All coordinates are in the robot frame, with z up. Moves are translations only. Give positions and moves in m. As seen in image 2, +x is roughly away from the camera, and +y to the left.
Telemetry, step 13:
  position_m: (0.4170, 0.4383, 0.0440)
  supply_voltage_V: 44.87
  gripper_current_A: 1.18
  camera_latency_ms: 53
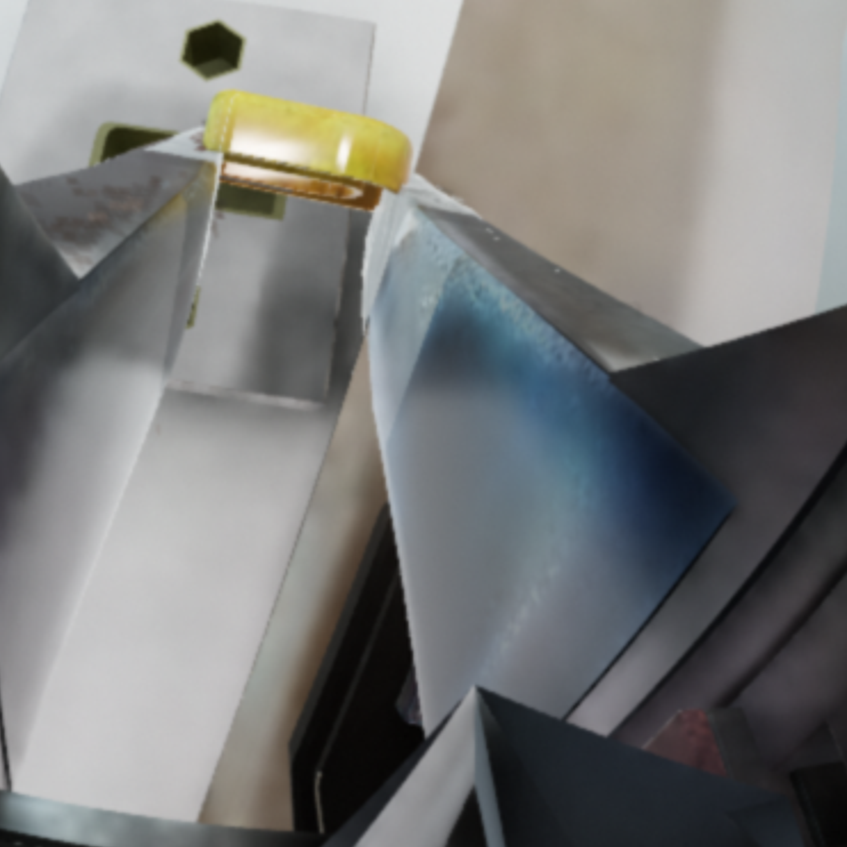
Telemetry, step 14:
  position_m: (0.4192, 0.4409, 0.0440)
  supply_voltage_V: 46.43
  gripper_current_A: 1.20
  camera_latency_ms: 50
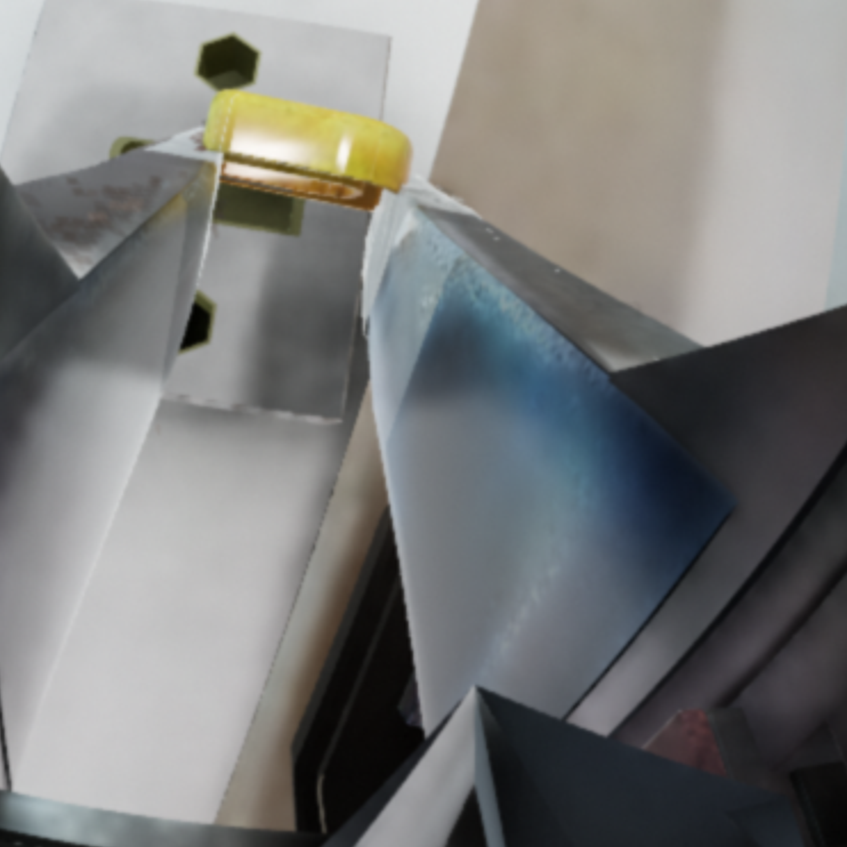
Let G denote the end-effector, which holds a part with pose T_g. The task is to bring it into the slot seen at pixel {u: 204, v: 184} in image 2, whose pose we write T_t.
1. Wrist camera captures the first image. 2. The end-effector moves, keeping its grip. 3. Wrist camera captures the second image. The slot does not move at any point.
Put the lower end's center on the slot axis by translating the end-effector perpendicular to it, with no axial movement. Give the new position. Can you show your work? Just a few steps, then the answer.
Now at (0.4192, 0.4409, 0.0440)
Move by (0.0023, 0.0130, 0.0000)
x: 0.4192 + 0.0023 = 0.4215
y: 0.4409 + 0.0130 = 0.4539
z: 0.0440 + 0.0000 = 0.0440
So: (0.4215, 0.4539, 0.0440)
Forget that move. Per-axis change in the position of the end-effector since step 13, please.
(0.0022, 0.0026, 0.0000)
